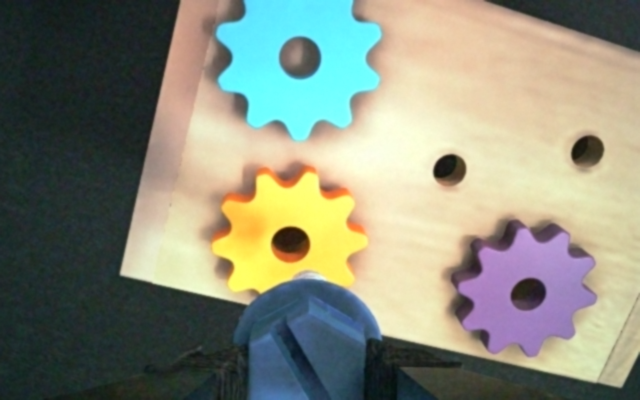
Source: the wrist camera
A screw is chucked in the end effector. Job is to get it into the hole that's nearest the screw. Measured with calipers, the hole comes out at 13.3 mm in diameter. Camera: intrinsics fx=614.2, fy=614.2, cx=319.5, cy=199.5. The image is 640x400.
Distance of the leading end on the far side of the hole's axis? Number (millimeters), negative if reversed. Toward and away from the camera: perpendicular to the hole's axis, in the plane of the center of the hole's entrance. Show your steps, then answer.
Leading end at (306, 287), hole at (290, 244)
Gap along the axis ≈ 28.9 mm
Pushed straight in, it lands at (301, 250)
Its miss has a component of 6.7 px further from the camera
Scale that way ≈ 2.69 px/mm
Offset = 6.7 / 2.69 = 2.5 mm
Answer: 2.5

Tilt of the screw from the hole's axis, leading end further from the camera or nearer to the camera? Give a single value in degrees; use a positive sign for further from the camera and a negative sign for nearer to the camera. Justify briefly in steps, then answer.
Leading end at (306, 287)
50 mm back along its center line: (304, 357)
If it were straight, that would be at (321, 385)
The difference has a component of 28.0 px nearer to the camera
At about 3.89 px/mm, that's 28.0 / 3.89 = 7.2 mm
Its rear end leans asin(7.2 / 50) = 8° that way, so its leading end points further from the camera
Answer: 8

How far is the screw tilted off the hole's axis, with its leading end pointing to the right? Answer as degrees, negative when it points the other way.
3
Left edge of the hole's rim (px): (271, 247)
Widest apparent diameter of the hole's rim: 39 px
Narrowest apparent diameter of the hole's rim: 36 px
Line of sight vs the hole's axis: 22°
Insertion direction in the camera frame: [-0.08, -0.30, 0.95]
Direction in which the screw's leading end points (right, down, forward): [-0.01, -0.17, 0.99]
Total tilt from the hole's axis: 9°
